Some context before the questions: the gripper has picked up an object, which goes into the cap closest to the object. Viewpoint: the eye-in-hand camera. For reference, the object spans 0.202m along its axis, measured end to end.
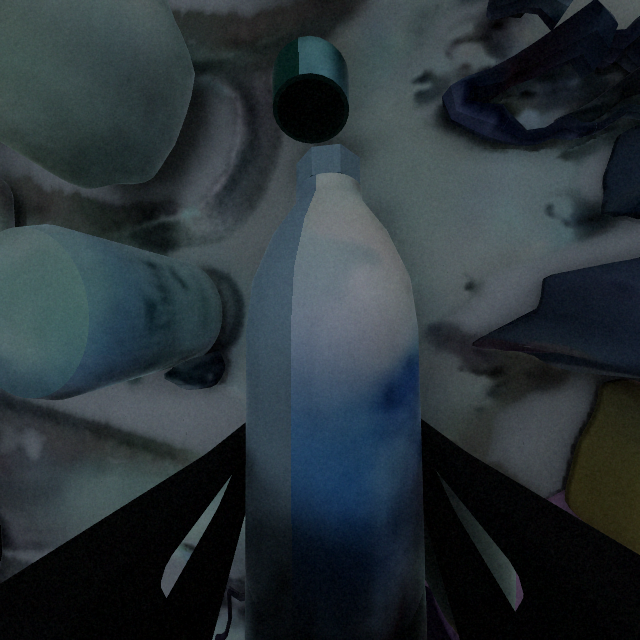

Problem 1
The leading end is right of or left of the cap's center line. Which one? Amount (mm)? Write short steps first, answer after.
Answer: Leading end at [328, 170], cap at [311, 114]
Gap along the axis ≈ 26.2 mm
Pushed straight in, it lands at [328, 109]
Its miss has a component of 16.9 px right
Scale that way ≈ 2.24 px/mm
Offset = 16.9 / 2.24 = 7.5 mm
Answer: right, 7.5 mm
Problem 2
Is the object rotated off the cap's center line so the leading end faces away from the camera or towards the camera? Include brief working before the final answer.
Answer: If it were straight, the object would be seen about 58° from end-on
It's seen about 53° from end-on
Its rear end leans 58 - 53 = 5° towards the camera, so its leading end points away from the camera
Answer: away
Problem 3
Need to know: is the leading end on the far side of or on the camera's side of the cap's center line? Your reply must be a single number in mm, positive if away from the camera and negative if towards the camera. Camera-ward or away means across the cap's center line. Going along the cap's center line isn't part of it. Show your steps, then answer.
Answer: Leading end at [328, 170], cap at [311, 114]
Gap along the axis ≈ 26.2 mm
Pushed straight in, it lands at [328, 109]
Its miss has a component of 4.9 px towards the camera
Scale that way ≈ 2.06 px/mm
Offset = 4.9 / 2.06 = 2.4 mm
Answer: -2.4
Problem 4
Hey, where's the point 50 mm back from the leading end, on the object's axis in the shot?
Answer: [329, 281]
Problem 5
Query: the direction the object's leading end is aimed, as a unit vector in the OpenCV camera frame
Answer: [-0.01, -1.00, 0.04]
